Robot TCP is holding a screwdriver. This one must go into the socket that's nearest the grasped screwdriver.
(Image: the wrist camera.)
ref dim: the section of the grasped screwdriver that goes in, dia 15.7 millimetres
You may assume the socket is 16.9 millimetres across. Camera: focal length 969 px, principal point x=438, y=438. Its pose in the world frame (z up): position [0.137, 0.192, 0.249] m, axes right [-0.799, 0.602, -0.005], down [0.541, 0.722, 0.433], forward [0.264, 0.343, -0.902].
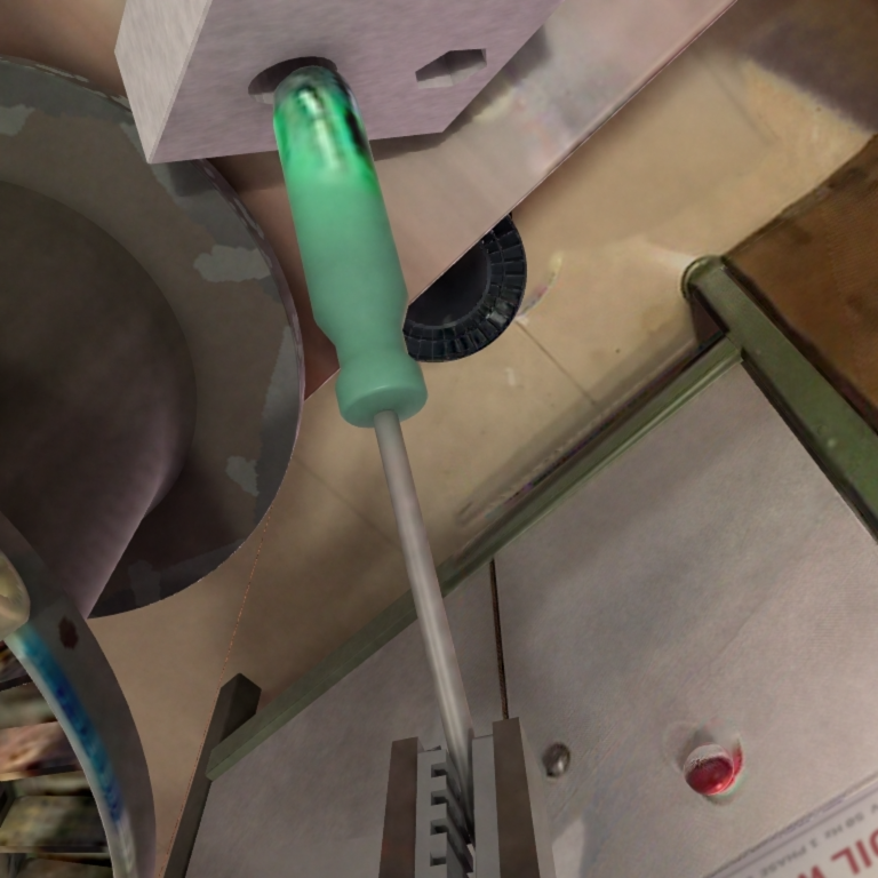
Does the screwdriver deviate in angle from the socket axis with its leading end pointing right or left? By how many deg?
3° right

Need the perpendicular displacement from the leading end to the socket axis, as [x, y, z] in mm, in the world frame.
[3.3, 0.1, -2.1]

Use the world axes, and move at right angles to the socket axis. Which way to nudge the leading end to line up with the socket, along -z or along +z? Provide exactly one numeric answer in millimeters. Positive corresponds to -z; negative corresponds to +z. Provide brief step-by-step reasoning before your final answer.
Move right ≈ -2.6 mm, along [-0.91, 0.37, -0.16]
Move farther from the camera ≈ 2.9 mm, along [0.30, 0.38, -0.87]
z: -2.6 × -0.16 + 2.9 × -0.87 = -2.1 mm
Answer: 2.1

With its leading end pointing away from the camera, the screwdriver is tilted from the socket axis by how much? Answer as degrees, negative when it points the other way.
19

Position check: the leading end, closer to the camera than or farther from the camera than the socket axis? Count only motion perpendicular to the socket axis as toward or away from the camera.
closer

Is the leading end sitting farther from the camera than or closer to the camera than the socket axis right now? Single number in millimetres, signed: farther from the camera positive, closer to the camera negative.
-2.9
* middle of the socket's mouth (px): x=292, y=81
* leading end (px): x=309, y=87
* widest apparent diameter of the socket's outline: 92 px
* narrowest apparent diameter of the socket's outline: 42 px
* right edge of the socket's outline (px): x=337, y=67
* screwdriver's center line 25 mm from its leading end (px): x=336, y=198
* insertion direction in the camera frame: [-0.30, -0.95, 0.05]
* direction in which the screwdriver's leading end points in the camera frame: [-0.23, -0.90, 0.38]
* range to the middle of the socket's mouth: 19.1 cm
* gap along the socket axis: 3.3 mm
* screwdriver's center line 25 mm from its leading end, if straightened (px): x=350, y=217
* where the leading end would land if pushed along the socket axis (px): x=304, y=70
